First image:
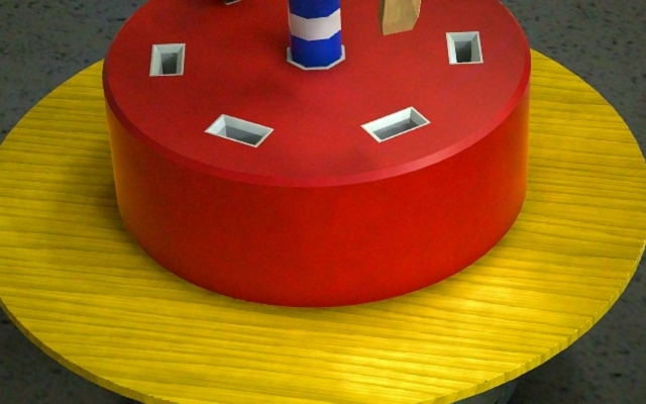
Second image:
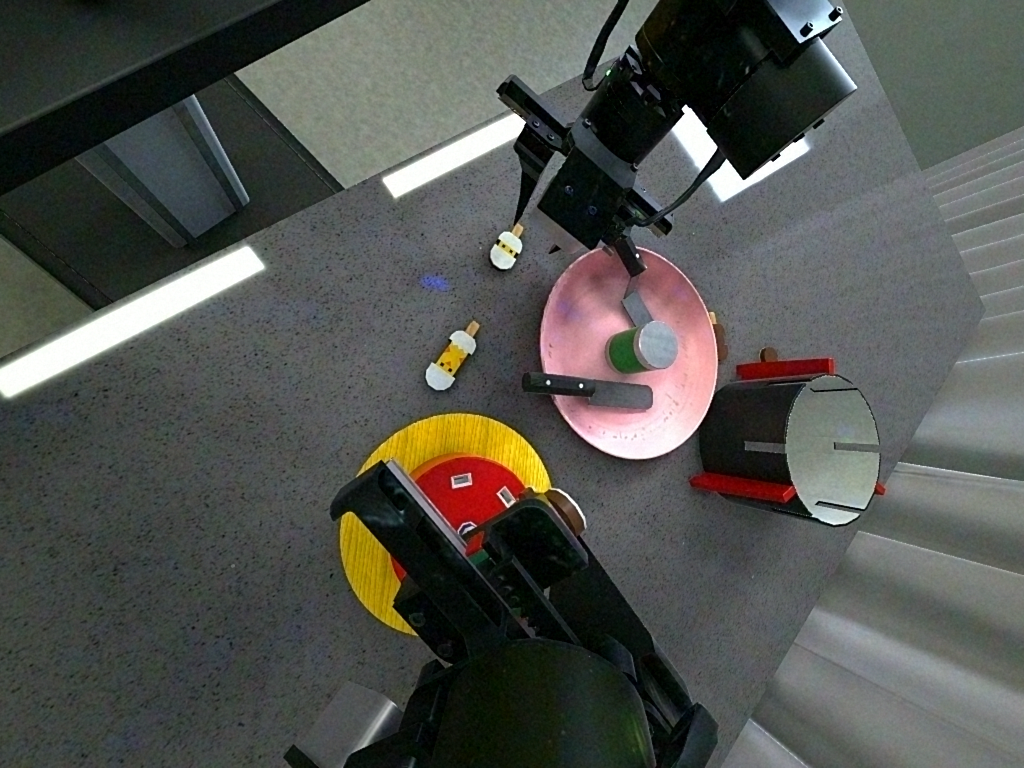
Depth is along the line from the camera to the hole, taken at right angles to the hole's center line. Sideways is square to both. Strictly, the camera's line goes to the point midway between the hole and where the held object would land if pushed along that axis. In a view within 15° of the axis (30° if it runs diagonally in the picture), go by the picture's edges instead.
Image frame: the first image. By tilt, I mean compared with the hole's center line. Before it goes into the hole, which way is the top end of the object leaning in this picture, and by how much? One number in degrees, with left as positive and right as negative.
-6°

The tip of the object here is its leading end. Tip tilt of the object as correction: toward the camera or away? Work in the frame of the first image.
As correction, the tip should be tilted 3° toward the camera.

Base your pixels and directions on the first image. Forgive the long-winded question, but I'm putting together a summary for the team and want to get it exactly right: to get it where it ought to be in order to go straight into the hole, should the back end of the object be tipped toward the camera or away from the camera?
Away

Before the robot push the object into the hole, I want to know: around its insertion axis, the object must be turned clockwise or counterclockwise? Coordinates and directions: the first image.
Counterclockwise

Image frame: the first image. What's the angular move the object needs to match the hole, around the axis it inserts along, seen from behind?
7 degrees counterclockwise

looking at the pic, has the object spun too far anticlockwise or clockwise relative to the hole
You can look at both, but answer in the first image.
clockwise
